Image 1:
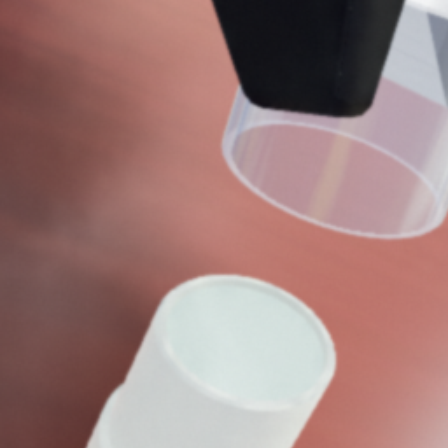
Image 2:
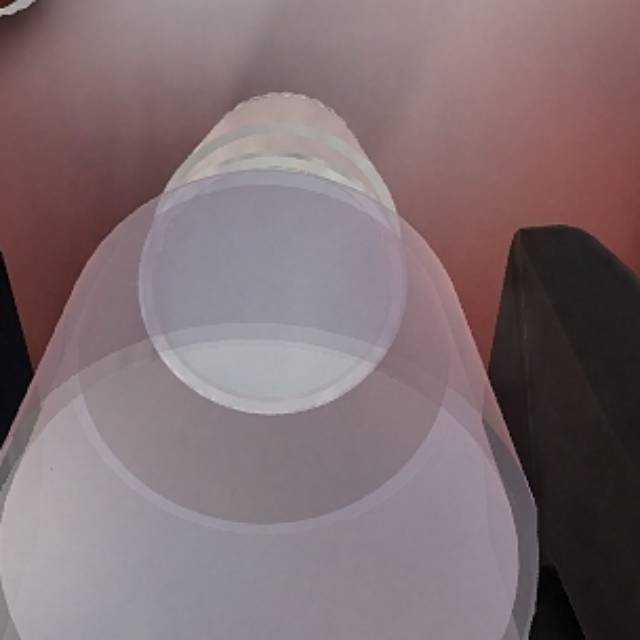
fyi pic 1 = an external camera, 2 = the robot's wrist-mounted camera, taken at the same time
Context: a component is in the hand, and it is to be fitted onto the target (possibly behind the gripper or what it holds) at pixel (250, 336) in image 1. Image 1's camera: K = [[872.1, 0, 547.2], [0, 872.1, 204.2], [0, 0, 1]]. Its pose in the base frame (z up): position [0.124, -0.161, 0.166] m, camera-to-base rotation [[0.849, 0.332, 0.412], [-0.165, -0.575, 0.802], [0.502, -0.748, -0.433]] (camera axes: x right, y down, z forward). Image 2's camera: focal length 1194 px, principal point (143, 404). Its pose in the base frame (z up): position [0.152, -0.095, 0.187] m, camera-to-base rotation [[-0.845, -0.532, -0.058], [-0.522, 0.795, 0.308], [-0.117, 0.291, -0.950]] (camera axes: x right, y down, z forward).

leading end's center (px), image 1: (338, 175)
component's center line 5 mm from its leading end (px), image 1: (352, 136)
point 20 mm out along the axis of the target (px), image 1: (313, 216)
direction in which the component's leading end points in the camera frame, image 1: [-0.40, 0.84, 0.37]
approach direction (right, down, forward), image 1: [-0.50, 0.75, 0.43]
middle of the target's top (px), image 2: (271, 287)
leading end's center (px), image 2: (260, 365)
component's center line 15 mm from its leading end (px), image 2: (256, 484)
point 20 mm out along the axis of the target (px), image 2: (266, 346)
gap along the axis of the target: 26.3 mm
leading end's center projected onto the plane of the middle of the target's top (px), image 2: (268, 284)
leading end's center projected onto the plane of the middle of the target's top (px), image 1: (253, 338)

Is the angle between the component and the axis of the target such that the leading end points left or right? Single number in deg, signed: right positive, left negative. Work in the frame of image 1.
7

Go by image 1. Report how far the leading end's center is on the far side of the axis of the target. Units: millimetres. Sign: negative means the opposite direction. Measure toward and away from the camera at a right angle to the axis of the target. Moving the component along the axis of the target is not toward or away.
-0.1

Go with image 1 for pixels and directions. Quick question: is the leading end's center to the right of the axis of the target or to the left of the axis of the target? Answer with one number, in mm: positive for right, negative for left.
0.4

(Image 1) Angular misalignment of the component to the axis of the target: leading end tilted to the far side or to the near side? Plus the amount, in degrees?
6° to the near side

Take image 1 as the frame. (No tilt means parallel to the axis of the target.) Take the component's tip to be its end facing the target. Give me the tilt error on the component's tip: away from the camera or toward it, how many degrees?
Toward the camera, 6°
